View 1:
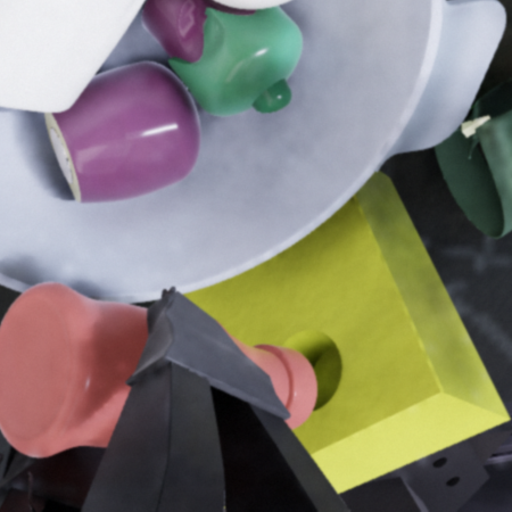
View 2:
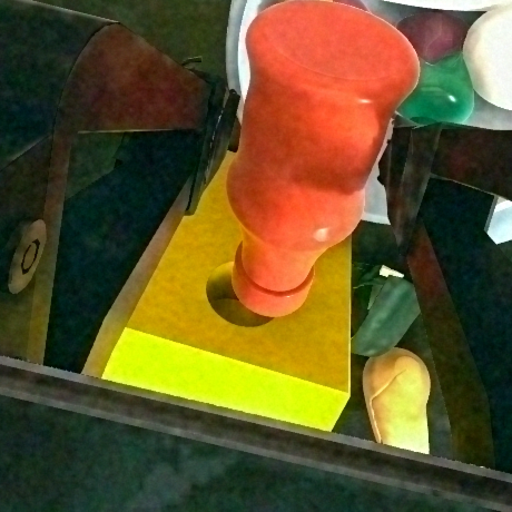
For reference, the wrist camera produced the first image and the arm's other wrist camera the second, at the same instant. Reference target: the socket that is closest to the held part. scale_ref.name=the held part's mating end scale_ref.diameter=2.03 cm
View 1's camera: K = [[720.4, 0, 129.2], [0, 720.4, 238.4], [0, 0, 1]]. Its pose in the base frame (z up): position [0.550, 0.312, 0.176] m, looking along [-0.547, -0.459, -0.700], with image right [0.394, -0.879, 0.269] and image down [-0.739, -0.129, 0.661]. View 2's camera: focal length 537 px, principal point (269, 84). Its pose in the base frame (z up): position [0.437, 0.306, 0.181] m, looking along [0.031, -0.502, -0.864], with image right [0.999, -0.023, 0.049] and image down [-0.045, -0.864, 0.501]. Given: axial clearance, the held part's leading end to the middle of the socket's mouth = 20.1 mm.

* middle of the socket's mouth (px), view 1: (305, 370)
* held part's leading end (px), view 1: (285, 388)
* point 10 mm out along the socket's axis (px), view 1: (283, 362)
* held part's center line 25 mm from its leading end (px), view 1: (216, 382)
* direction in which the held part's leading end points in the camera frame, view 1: [0.76, 0.18, 0.62]
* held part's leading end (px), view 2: (269, 282)
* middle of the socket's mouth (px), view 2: (244, 292)
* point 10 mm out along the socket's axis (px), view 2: (252, 269)
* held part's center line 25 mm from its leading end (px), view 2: (286, 219)
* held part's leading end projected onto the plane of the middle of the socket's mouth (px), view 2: (252, 331)
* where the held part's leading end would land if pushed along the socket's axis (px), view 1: (332, 403)
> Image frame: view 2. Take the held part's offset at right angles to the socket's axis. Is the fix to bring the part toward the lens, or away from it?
Away from the lens, 11.5 mm.
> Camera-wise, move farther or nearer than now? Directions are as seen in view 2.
Farther
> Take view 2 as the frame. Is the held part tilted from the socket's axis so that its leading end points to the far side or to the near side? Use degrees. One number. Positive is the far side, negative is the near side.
8
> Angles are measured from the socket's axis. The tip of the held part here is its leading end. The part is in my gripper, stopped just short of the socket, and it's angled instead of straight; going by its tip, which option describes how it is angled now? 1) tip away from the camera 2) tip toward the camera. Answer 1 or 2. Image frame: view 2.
1
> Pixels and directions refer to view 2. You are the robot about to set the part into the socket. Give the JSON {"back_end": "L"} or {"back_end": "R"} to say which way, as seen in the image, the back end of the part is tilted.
{"back_end": "L"}
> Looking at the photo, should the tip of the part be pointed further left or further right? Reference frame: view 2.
It should be pointed further left.
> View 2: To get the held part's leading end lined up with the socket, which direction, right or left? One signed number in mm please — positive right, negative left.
-5.7
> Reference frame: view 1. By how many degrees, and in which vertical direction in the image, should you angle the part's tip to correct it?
8° down
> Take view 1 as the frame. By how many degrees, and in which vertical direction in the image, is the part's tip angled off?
8° up
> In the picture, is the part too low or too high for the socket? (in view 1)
It's too low in the picture.
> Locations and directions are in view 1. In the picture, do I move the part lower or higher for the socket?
Move it higher in the picture.
